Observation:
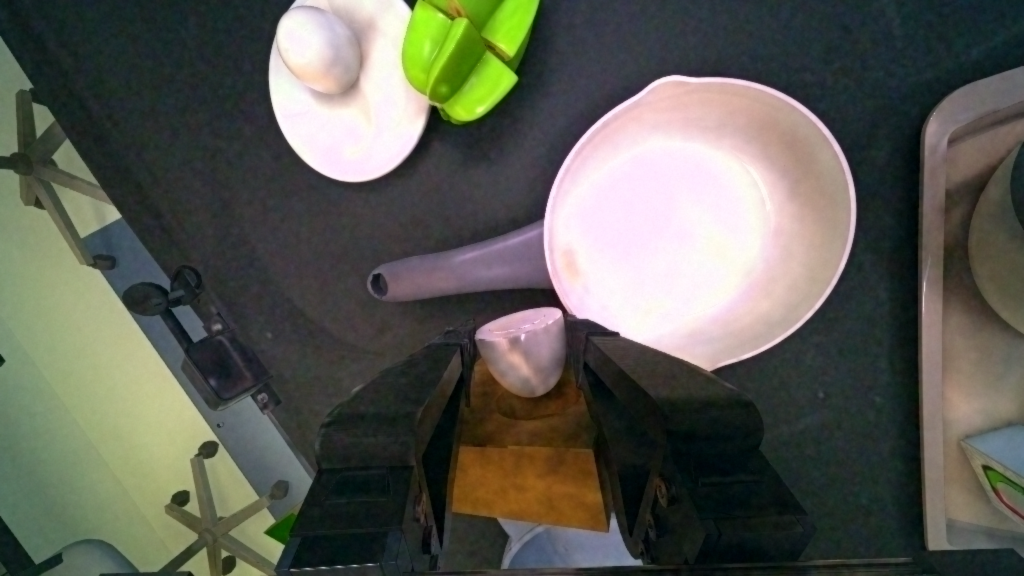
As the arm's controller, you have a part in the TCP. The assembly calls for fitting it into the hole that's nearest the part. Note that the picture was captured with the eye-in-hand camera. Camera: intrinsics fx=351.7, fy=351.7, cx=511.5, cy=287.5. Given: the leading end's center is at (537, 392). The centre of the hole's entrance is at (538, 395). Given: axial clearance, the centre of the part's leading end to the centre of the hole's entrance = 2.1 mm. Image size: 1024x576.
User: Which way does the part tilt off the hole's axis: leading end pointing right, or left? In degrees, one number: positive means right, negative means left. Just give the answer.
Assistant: 4

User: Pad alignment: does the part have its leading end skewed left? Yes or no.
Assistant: no

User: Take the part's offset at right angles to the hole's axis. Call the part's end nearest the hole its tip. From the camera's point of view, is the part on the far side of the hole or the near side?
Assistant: The near side

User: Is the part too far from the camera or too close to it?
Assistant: Too close to the camera, by 1.5 mm.

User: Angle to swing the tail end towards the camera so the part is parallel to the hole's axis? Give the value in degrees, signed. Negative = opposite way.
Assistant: 0
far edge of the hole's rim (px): (534, 378)
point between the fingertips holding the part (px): (519, 323)
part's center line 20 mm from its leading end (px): (524, 347)
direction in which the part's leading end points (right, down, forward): [0.27, 0.95, 0.14]
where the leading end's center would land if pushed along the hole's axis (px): (538, 397)
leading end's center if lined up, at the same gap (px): (537, 391)
